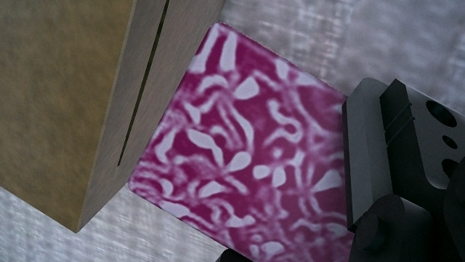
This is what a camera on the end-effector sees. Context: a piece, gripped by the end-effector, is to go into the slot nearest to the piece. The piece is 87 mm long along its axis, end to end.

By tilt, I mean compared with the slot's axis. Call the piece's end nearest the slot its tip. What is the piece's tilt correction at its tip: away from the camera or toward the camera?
The tip needs 11.6° away from the camera.
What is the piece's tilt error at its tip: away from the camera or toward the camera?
The tip is off by 11.6° toward the camera.
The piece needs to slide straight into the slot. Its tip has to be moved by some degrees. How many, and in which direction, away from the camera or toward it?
11.6 degrees, away from the camera.
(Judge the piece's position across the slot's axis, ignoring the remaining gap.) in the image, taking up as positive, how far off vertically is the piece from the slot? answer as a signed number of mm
-3.7 mm
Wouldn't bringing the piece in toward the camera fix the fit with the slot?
No
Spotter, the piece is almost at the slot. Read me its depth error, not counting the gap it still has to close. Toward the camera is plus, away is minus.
+6.7 mm
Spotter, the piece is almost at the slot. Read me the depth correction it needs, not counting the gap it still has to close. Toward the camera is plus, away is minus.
-6.7 mm
